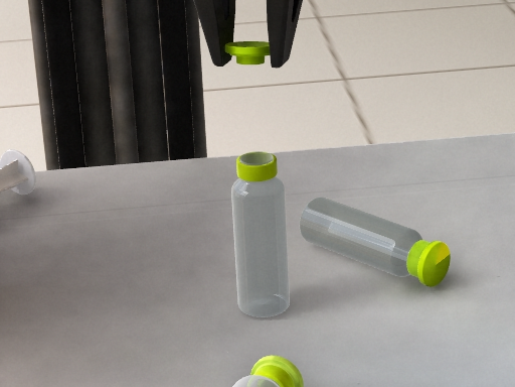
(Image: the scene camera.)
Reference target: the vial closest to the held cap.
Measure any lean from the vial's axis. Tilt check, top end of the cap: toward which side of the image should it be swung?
Left
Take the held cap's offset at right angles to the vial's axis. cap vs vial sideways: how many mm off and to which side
1 mm, left
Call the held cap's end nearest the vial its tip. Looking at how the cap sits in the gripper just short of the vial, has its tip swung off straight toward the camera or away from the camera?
Its tip has swung 11° toward the camera.
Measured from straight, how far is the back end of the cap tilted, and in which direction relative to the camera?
11°, away from the camera
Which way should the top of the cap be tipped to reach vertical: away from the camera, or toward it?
toward
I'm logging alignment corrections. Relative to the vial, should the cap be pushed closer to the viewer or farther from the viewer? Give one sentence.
It should be pushed farther from the viewer.
